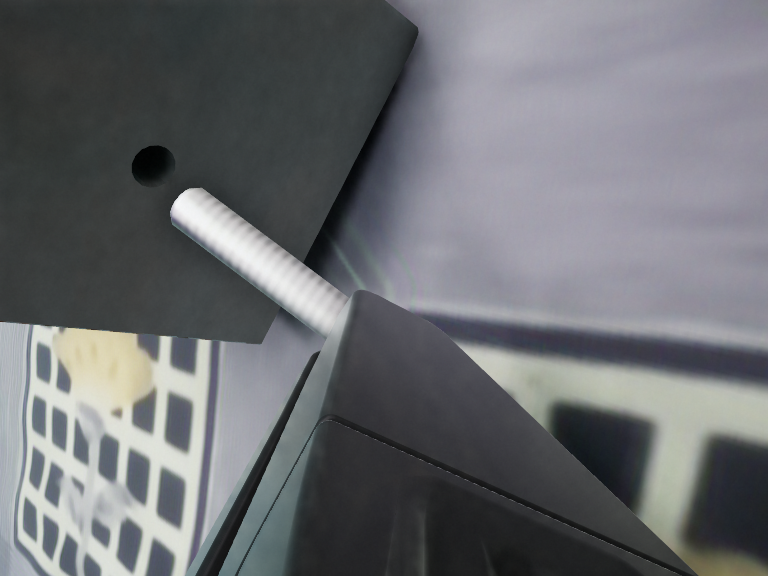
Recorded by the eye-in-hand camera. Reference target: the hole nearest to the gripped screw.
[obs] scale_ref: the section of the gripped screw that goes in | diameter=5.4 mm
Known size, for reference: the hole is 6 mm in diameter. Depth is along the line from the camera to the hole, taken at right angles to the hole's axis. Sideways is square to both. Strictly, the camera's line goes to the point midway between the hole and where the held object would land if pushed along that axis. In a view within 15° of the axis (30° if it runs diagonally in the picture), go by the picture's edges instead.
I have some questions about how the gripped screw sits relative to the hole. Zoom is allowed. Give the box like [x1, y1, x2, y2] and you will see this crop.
[10, 0, 450, 440]
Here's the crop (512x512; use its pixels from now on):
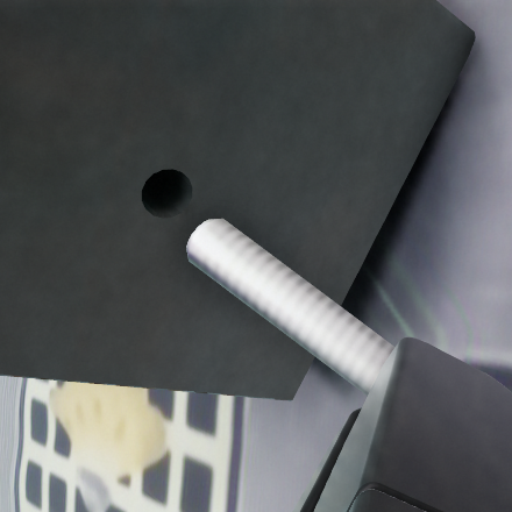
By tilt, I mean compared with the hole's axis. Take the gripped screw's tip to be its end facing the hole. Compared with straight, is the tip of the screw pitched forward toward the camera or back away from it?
The tip is pitched forward toward the camera.
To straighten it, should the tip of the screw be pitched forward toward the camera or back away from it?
The tip should be pitched back away from the camera.
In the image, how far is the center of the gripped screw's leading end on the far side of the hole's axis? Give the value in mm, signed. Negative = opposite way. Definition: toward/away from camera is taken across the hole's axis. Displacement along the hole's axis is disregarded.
-4
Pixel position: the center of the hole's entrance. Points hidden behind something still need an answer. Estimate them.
[167, 194]
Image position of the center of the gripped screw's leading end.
[201, 236]
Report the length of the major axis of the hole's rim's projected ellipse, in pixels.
53
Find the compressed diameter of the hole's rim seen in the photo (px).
47
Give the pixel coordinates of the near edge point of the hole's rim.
[149, 176]
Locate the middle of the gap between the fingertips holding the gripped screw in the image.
[424, 412]
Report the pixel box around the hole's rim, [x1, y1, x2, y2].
[141, 169, 192, 218]
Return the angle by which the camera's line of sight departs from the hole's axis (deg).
31
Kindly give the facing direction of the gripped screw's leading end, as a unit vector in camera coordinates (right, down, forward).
[-0.80, -0.60, 0.06]
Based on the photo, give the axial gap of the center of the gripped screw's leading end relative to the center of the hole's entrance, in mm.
16
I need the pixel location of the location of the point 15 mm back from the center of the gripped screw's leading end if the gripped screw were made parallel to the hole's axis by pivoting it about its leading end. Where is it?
[276, 307]
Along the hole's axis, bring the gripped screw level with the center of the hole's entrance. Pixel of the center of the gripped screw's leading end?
[139, 177]
